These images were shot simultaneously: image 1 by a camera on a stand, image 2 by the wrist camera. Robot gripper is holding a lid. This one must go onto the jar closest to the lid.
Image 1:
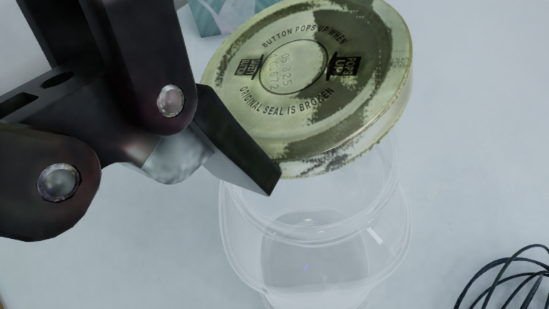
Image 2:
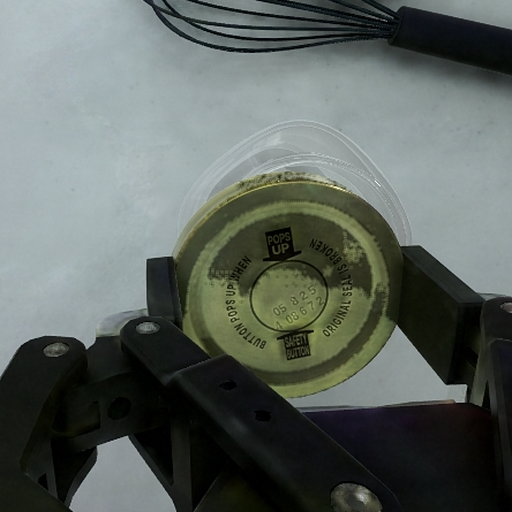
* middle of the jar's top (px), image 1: (307, 146)
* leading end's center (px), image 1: (303, 87)
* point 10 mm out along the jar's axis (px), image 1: (306, 129)
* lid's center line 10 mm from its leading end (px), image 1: (293, 65)
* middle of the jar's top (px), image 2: (310, 251)
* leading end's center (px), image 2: (279, 281)
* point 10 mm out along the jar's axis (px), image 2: (315, 255)
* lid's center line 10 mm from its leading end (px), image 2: (287, 296)
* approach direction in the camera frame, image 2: [0.09, -0.10, 0.99]
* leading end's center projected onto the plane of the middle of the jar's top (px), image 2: (274, 273)
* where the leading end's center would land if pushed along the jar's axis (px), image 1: (304, 116)
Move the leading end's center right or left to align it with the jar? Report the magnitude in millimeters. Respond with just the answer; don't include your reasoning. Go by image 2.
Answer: right, 10.8 mm
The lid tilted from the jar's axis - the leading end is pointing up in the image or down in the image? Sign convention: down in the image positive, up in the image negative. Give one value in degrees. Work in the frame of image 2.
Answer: -12
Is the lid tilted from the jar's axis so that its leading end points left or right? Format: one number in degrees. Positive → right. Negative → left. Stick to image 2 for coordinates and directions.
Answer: -8
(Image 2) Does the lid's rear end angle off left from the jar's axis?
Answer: no
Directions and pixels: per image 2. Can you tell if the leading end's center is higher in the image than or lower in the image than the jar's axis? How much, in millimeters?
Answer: lower, 7.0 mm
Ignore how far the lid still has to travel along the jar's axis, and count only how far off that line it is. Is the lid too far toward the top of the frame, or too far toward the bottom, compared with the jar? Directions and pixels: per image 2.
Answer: Too far toward the bottom
